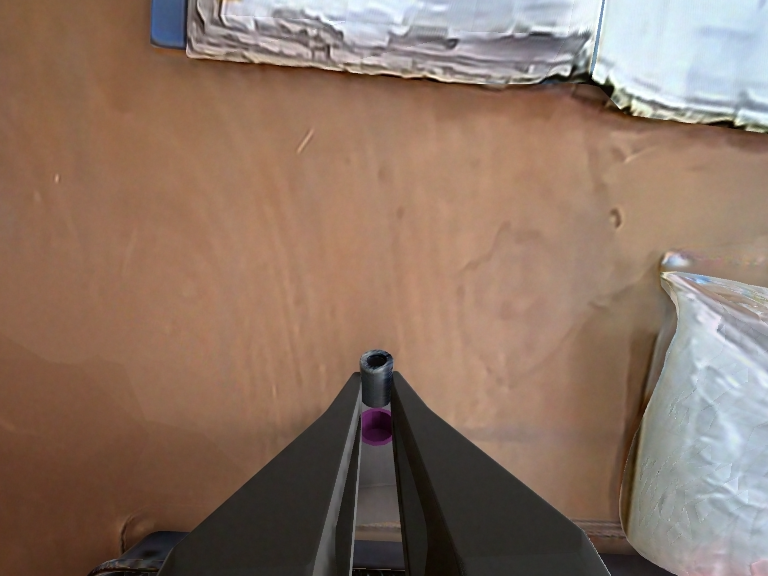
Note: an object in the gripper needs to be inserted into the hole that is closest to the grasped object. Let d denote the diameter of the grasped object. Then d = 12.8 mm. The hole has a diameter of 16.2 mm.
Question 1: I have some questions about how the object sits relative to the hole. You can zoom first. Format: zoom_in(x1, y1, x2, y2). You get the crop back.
zoom_in(260, 290, 450, 480)
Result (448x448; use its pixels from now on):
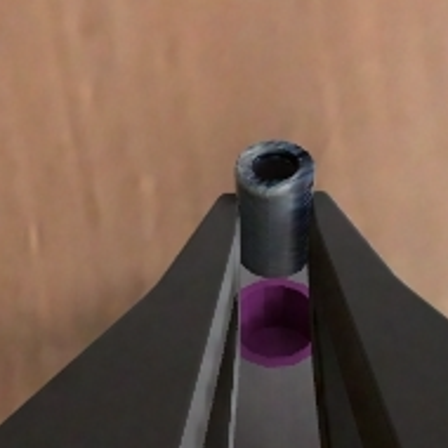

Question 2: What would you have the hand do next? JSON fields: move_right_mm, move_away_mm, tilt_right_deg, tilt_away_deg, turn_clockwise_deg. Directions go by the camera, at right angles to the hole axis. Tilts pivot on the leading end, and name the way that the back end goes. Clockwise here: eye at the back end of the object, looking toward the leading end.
{"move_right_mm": 0.3, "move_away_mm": 3.8, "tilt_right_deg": 0, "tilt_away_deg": 3, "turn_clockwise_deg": 0}
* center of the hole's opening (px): (276, 319)
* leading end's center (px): (274, 250)
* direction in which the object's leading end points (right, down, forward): [-0.02, 0.90, 0.44]
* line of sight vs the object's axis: 43 degrees
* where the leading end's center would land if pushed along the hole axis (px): (274, 337)
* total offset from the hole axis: 3.8 mm
